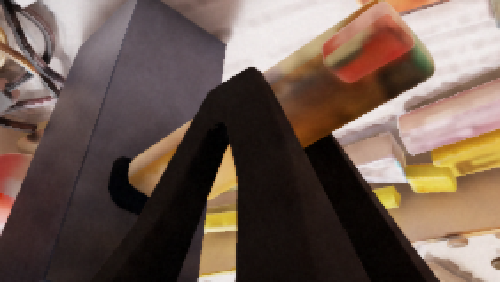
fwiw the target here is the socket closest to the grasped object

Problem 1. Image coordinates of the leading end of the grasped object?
[153, 190]
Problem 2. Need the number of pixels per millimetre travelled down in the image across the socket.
3.8
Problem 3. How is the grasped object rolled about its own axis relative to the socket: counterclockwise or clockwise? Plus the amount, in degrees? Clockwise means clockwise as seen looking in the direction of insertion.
Clockwise, 2°
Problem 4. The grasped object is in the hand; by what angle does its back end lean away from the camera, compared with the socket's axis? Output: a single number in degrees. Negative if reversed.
+8
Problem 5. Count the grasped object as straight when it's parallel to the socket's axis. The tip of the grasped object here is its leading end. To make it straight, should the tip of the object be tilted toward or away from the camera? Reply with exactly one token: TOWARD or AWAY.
AWAY
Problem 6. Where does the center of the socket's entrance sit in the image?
[149, 193]
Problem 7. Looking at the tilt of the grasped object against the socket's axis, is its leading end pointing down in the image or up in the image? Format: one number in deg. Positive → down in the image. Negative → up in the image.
+1
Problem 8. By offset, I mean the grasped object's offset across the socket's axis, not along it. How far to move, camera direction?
5 mm away from the camera.
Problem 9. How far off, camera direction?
5 mm too close to the camera.
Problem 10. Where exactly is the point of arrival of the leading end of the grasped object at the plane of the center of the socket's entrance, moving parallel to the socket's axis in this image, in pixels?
[136, 200]
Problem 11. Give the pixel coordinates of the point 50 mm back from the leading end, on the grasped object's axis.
[303, 99]
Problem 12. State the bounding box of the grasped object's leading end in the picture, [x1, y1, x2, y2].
[124, 164, 181, 215]
